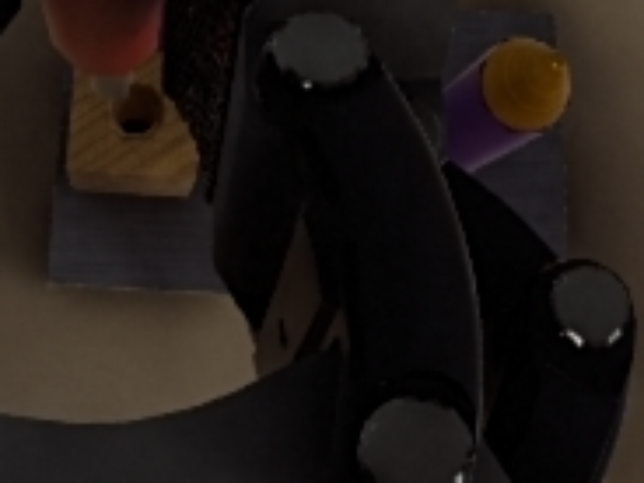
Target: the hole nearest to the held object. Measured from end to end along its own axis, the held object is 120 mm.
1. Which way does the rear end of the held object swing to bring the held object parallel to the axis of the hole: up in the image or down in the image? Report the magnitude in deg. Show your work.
Bottom at [111, 81]
50 mm back along its center line: [104, 9]
If it were straight, that would be at [106, 9]
The difference has a component of 0.2 px down in the image
At about 5.8 px/mm, that's 0.2 / 5.8 = 0.0 mm
Its rear end leans asin(0.0 / 50) = 0° that way
So: 0°
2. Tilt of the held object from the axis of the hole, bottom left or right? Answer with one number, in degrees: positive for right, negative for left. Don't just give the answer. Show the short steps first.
Bottom at [111, 81]
50 mm back along its center line: [104, 9]
If it were straight, that would be at [106, 9]
The difference has a component of 1.5 px left
At about 6.12 px/mm, that's 1.5 / 6.12 = 0.2 mm
Its rear end leans asin(0.2 / 50) = 0° that way
So: 0
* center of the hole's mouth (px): [135, 111]
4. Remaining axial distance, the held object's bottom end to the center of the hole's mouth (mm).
Hard to tell when looking along the axis: probably 19 to 44 mm. A side view would help.
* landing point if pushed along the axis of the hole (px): [112, 105]
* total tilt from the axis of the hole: 0°
